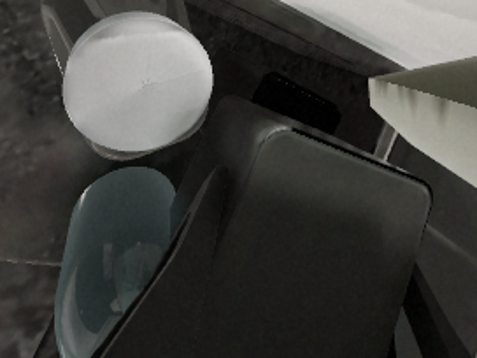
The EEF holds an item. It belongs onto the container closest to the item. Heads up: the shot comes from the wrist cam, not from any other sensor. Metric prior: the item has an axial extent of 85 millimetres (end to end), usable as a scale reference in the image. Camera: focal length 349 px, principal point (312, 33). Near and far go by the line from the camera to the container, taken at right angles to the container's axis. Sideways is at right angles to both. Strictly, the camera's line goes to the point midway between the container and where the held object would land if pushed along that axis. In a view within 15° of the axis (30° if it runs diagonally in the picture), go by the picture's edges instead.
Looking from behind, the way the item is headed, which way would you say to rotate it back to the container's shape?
Clockwise.
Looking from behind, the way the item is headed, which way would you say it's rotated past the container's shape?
Counterclockwise.
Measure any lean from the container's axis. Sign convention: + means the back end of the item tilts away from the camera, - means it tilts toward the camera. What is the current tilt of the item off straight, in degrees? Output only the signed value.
-11
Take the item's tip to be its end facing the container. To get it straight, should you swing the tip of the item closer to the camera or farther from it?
closer
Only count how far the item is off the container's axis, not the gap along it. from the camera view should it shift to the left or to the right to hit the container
to the right
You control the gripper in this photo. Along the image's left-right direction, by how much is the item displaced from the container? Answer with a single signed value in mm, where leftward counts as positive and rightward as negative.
+27.4 mm
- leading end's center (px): (255, 174)
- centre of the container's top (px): (290, 138)
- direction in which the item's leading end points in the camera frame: [-0.40, 0.06, 0.92]
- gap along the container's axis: 30.5 mm
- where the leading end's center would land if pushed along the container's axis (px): (238, 151)
